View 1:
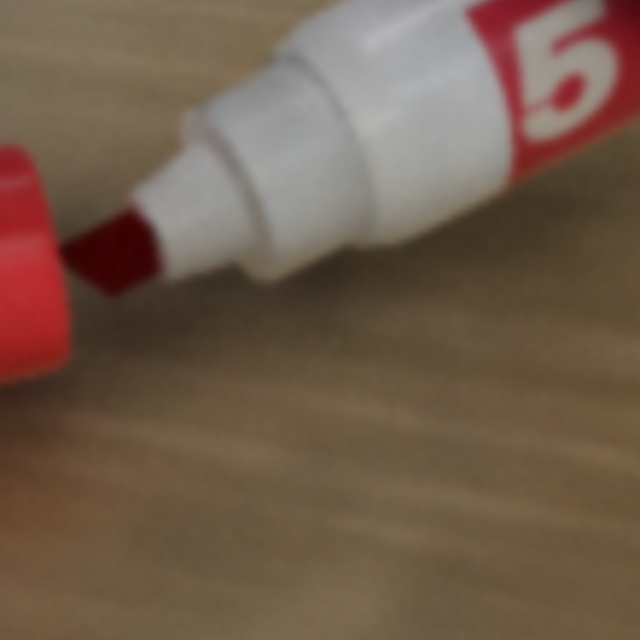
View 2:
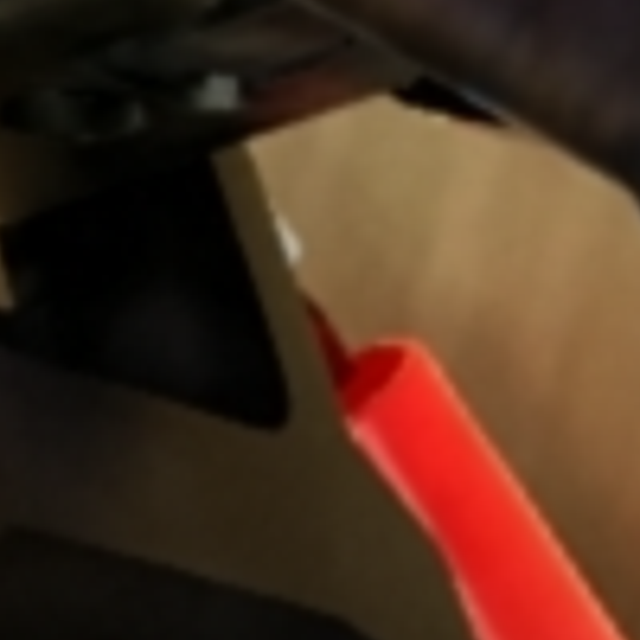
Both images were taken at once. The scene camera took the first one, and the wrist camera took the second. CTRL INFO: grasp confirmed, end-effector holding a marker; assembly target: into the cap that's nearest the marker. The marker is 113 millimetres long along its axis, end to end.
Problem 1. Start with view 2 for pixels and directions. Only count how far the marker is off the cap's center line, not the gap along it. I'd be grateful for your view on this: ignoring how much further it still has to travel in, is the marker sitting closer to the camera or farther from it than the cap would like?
closer

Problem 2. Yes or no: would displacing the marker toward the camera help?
No

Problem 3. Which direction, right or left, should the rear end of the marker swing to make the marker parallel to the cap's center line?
Right

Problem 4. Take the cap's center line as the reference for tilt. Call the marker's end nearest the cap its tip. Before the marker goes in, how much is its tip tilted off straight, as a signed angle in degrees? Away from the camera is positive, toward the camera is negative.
+8°

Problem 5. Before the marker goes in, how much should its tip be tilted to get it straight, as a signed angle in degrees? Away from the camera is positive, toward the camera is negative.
-8°
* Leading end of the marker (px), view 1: (63, 273)
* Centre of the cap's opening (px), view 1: (41, 257)
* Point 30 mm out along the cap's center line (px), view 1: (443, 179)
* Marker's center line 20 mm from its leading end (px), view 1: (311, 144)
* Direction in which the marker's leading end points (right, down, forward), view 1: [-0.85, 0.49, -0.17]
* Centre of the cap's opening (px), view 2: (297, 419)
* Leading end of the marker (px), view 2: (341, 379)
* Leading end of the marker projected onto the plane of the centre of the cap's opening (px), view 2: (349, 392)
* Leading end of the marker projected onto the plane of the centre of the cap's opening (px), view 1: (52, 275)
